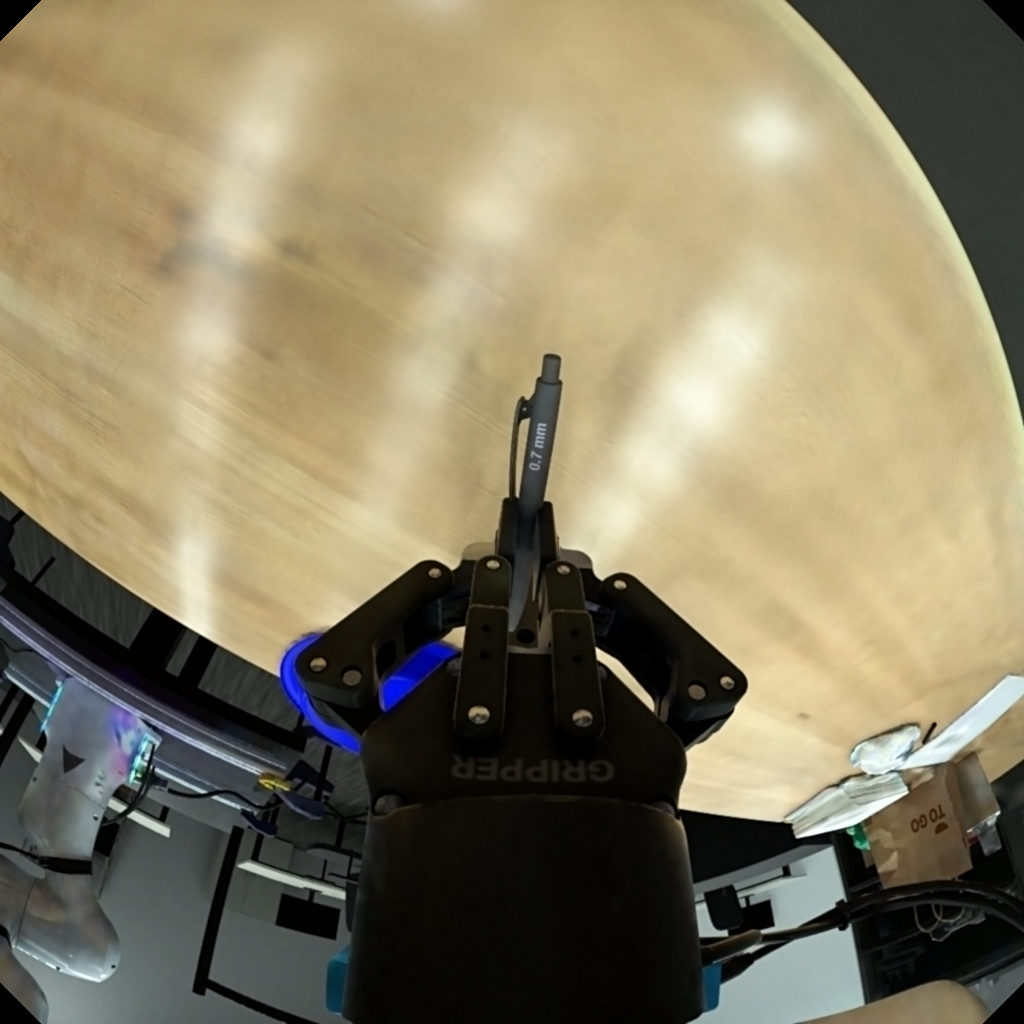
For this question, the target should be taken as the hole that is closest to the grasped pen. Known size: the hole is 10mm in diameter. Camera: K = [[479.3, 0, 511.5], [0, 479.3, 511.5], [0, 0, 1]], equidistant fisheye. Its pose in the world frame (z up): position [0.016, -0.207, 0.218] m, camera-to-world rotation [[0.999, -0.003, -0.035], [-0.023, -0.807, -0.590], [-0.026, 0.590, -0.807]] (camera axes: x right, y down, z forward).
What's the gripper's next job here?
Move the grasped pen 8.0 mm right and 3.2 mm away from the camera. Then slide it straight in.
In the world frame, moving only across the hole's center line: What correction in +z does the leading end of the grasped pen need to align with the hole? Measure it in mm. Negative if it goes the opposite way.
-2.4
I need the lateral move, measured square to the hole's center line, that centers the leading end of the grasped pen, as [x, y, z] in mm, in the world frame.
[8.3, -0.9, -2.4]
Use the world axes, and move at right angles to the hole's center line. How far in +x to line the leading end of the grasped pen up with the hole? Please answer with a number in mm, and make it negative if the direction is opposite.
8.3
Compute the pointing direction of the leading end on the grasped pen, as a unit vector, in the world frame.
[-0.12, -0.99, 0.01]
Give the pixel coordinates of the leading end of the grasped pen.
(510, 628)
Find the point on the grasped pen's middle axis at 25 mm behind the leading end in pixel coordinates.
(515, 594)
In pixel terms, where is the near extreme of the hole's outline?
(524, 643)
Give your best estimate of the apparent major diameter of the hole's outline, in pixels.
19
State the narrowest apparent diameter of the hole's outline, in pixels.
15
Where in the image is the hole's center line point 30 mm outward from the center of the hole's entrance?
(532, 596)
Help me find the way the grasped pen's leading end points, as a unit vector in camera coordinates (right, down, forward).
[-0.09, 0.81, 0.58]
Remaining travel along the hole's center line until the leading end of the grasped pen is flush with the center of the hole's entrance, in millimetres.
7.8 mm
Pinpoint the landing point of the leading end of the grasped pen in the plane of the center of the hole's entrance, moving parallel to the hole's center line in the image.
(509, 638)
